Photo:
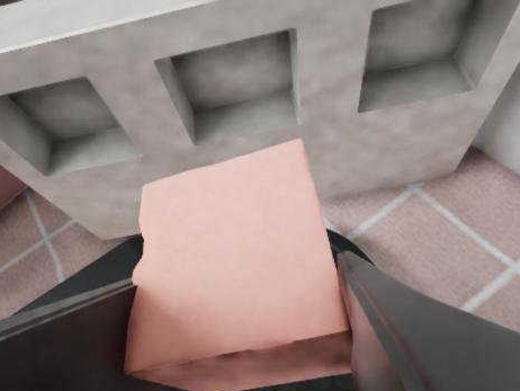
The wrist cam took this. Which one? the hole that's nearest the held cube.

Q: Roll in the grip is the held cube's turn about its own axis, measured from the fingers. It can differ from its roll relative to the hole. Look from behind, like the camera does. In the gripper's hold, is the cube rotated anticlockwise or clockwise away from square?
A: It's rotated anticlockwise by 4 degrees.

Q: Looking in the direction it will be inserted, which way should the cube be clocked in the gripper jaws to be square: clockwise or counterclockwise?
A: Clockwise

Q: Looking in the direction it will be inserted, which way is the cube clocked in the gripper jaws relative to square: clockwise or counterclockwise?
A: Counterclockwise

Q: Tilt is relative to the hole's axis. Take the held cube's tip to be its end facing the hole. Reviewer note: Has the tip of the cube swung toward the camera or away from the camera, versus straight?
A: The tip has swung 6° away from the camera.

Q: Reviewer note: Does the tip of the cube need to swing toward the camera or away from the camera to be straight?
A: The tip needs to swing 6° toward the camera.

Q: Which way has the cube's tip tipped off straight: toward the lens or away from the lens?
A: Away from the lens, by 6°.

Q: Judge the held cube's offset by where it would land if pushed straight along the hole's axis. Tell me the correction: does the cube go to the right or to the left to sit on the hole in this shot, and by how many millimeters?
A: To the right, 2 millimeters

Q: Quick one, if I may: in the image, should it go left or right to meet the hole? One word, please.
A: right

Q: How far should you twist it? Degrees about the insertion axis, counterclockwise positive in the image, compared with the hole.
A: -7

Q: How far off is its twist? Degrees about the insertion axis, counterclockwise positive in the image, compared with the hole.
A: +7

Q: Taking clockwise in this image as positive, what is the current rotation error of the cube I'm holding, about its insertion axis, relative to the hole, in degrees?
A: -7°
